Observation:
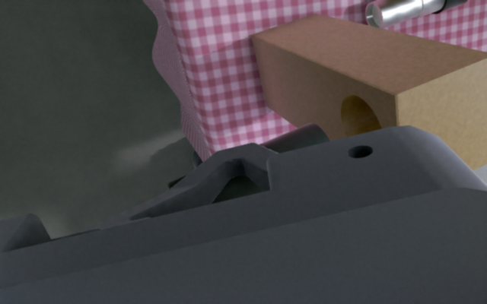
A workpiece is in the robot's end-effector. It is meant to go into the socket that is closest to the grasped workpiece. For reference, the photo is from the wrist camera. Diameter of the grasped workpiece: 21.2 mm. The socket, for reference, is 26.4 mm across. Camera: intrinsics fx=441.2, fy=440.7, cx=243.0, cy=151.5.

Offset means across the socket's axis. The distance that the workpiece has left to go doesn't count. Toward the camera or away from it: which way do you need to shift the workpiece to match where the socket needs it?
Away
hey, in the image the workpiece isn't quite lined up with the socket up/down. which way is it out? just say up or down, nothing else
down
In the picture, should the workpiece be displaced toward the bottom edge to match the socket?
No
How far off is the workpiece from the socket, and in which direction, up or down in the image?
1.7 mm down
